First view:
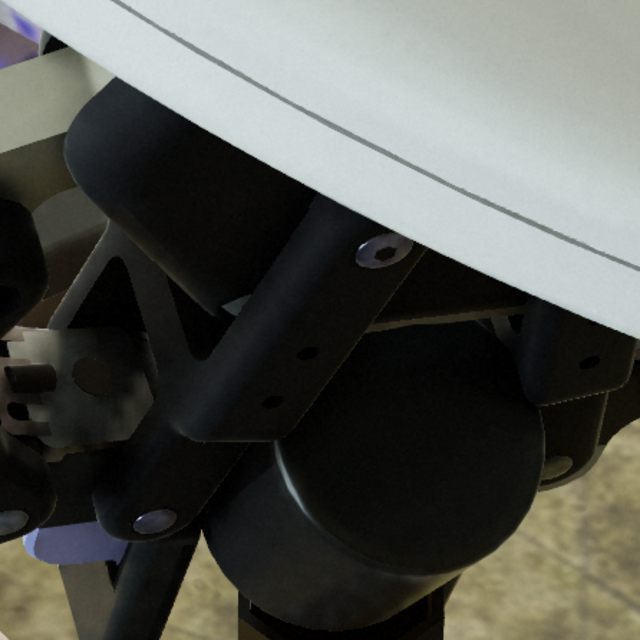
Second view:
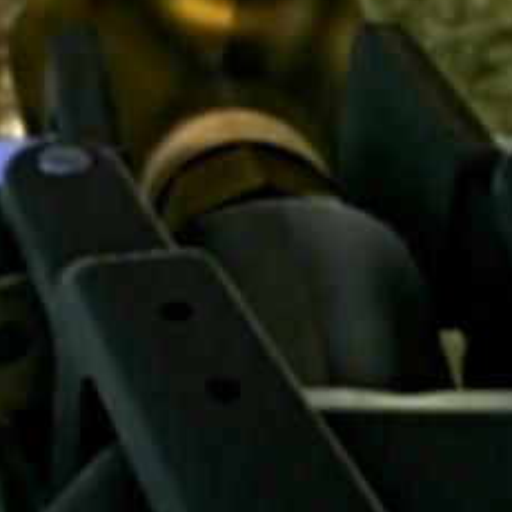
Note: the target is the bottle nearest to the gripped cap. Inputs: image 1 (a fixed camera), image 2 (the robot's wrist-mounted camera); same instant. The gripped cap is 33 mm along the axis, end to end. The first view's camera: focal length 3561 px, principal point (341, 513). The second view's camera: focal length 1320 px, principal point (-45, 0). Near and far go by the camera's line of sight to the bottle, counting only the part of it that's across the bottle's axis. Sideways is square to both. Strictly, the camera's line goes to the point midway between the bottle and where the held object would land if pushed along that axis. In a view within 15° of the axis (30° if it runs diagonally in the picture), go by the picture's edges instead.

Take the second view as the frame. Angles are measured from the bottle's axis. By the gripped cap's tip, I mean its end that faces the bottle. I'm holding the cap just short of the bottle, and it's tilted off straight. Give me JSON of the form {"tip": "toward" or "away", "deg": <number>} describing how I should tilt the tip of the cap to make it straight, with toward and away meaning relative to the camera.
{"tip": "away", "deg": 34.8}
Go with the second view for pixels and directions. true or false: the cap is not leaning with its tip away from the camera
true
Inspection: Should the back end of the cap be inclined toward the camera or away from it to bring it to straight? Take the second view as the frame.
The back end should be inclined 34.8° toward the camera.
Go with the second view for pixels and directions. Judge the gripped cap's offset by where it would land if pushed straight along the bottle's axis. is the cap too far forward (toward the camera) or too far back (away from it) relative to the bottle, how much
too far forward, 3.9 mm
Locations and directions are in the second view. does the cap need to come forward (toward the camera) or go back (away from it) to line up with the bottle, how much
back, 3.9 mm
